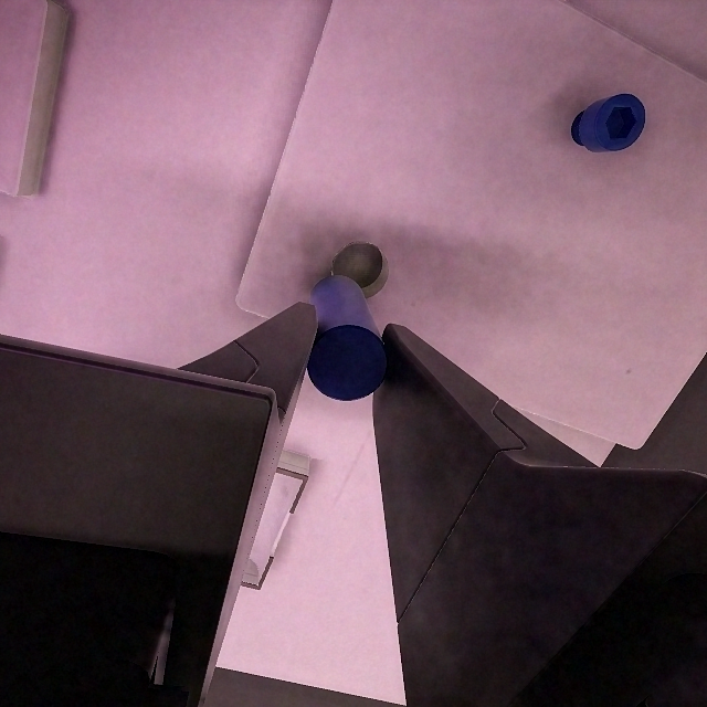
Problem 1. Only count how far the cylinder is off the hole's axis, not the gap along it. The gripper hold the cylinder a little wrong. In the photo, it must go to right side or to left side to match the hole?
Right side
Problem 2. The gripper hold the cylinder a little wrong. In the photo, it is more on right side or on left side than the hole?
Left side
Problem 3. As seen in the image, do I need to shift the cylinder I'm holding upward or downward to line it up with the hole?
upward
